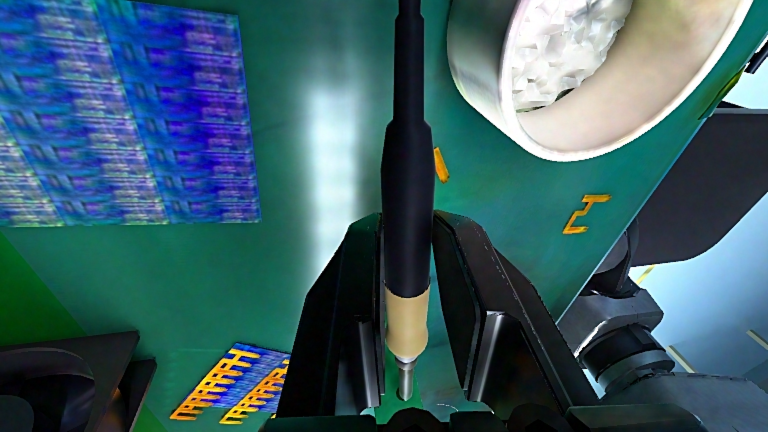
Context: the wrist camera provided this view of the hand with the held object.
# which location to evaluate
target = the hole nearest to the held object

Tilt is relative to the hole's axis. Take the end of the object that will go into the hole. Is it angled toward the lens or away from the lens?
Away from the lens
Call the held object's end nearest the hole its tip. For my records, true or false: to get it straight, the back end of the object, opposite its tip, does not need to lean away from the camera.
False
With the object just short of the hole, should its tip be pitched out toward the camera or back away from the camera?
Out toward the camera
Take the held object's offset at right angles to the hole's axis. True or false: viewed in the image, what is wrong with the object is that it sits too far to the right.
True
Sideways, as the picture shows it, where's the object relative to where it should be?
Too far right
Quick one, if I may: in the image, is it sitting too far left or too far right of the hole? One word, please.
right
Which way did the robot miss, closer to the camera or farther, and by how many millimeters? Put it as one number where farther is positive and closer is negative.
-5 mm
